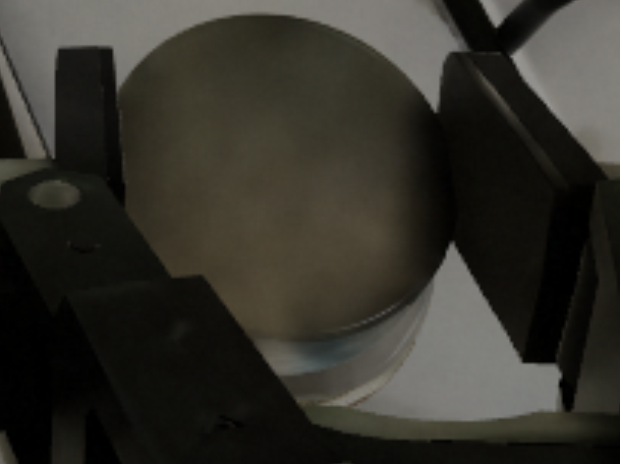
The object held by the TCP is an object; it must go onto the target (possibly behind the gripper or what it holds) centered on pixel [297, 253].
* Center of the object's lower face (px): (261, 208)
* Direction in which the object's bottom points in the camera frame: [-0.05, 0.54, 0.84]
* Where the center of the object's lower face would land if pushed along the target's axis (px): (252, 225)
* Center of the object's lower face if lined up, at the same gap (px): (309, 237)

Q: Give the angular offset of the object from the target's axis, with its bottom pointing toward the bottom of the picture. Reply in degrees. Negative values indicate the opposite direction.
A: 11.8

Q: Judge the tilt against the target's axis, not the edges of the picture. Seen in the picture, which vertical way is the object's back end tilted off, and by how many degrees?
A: Up, 11.8°

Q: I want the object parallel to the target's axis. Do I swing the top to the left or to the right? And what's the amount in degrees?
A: Left, 4.1°

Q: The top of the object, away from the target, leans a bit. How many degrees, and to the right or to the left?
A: 4.1° to the right

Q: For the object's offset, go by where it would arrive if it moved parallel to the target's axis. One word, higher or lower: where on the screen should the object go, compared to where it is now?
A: lower
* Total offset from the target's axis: 7 mm
